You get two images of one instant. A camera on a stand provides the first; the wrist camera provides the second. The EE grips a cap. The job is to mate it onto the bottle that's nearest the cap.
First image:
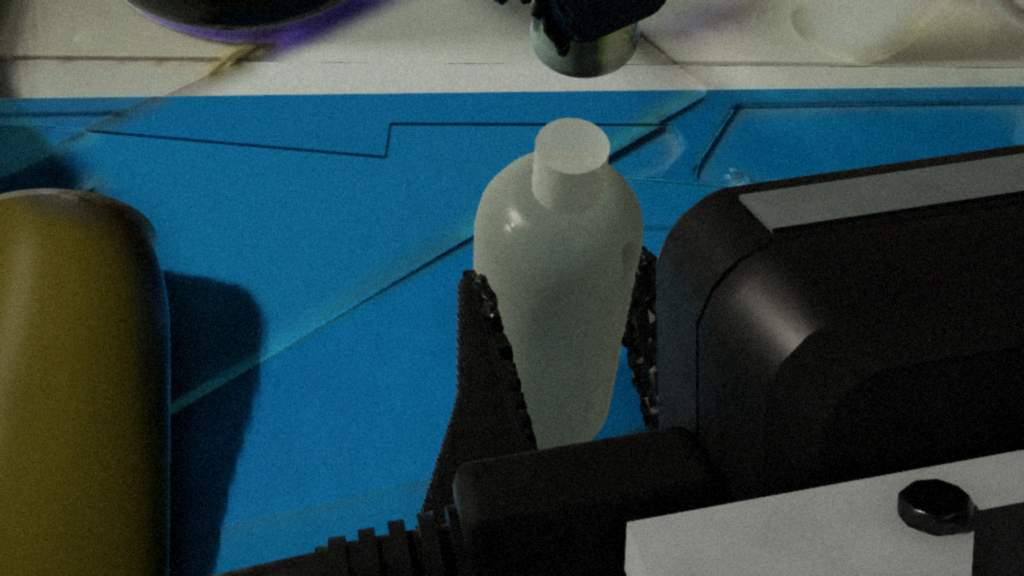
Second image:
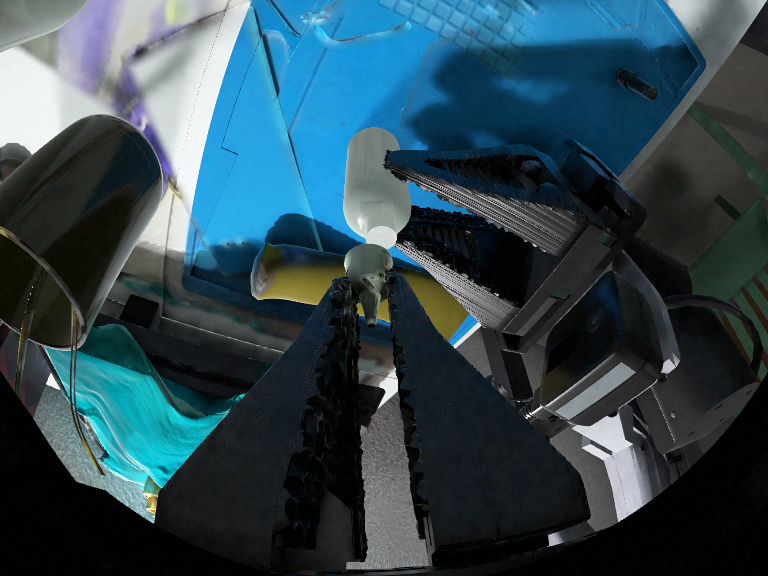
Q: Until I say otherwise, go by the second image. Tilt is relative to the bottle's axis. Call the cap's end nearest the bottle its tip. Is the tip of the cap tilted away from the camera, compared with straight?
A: No
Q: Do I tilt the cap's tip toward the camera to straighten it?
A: No.
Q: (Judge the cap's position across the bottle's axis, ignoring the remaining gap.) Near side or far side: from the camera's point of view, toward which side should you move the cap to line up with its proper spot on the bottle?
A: Far side
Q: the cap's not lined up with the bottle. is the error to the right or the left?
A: to the left
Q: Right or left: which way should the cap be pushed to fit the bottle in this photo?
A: It should be pushed to the right.
